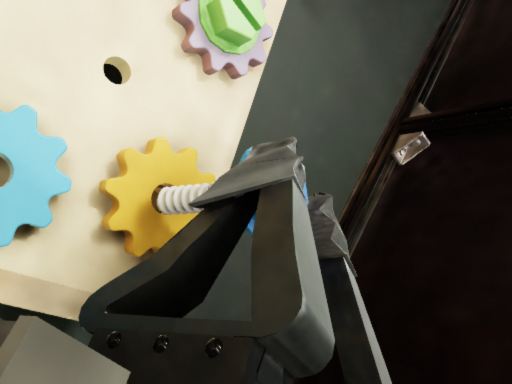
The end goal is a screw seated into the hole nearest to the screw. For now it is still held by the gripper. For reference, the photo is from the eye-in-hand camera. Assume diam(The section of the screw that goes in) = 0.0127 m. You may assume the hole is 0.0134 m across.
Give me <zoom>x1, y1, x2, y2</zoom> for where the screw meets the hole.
<zoom>120, 130, 230, 240</zoom>
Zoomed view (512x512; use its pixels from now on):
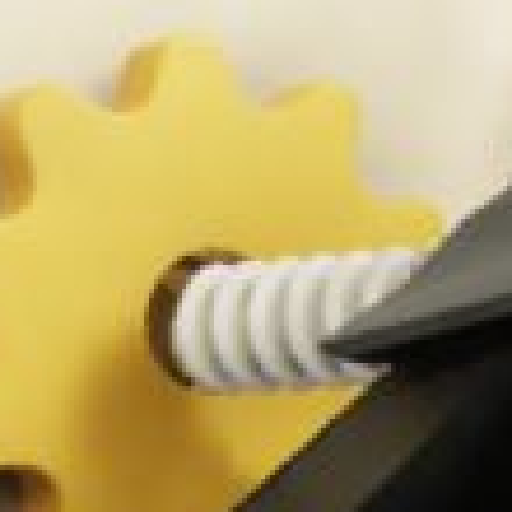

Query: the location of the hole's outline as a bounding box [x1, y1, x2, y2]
[146, 249, 280, 393]

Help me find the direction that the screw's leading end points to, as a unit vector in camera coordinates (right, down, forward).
[-0.86, 0.07, 0.50]

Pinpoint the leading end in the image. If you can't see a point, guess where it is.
(207, 324)

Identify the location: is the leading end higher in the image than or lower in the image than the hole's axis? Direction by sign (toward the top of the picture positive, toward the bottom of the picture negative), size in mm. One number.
-0.2

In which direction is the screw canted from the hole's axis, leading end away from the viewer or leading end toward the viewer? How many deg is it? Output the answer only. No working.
23° toward

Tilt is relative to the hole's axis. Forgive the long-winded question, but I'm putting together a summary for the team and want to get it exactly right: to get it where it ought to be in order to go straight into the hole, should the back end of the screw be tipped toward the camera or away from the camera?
Toward

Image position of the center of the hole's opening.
(214, 321)

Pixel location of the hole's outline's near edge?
(145, 323)

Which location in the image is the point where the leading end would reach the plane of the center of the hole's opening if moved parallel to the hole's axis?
(175, 325)

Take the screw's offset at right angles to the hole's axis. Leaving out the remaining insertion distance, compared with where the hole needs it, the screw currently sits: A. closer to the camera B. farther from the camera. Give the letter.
A
